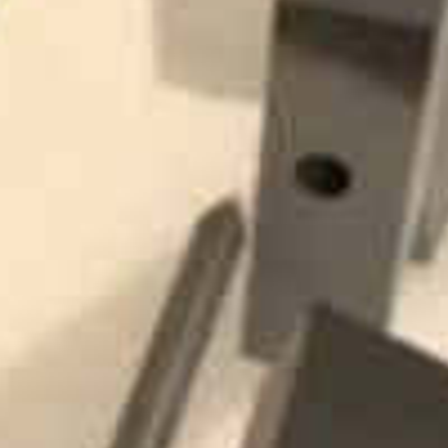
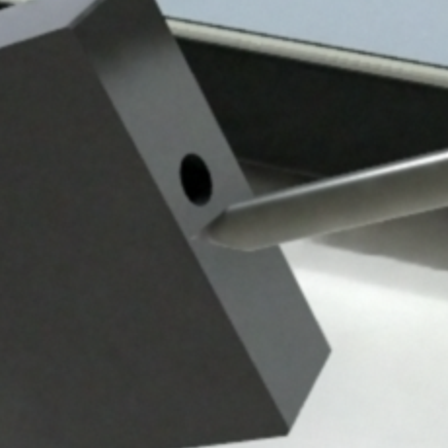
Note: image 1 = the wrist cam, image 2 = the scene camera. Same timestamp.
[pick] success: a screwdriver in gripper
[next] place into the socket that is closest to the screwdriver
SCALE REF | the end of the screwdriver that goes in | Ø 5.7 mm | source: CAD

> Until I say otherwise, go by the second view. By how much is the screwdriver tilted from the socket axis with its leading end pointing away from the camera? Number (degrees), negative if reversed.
1
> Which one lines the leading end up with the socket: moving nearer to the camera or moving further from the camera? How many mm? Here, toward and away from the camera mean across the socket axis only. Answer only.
Further, 7 mm
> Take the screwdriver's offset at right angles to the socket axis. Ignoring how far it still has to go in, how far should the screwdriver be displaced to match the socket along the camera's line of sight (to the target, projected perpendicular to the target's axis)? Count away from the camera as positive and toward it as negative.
+7 mm
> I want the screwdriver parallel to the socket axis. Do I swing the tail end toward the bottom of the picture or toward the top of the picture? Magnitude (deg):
Down, 1°
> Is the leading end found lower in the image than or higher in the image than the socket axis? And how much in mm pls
Lower, 6 mm
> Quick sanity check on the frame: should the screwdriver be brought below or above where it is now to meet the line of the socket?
Above
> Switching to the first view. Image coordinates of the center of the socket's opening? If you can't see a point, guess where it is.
(322, 176)
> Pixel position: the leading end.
(236, 189)
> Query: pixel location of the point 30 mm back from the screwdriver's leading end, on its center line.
(161, 385)
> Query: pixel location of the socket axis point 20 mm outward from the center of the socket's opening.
(281, 306)
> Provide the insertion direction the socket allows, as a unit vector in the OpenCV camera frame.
[0.31, -0.64, 0.70]
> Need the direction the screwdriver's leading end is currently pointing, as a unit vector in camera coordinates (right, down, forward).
[0.32, -0.62, 0.72]
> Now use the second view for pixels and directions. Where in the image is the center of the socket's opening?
(196, 179)
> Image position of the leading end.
(190, 238)
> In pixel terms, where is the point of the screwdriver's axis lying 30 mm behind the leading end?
(431, 181)
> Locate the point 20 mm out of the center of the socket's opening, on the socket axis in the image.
(346, 144)
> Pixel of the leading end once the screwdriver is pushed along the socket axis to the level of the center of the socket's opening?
(176, 241)
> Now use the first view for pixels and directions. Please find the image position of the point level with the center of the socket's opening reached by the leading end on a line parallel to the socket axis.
(240, 177)
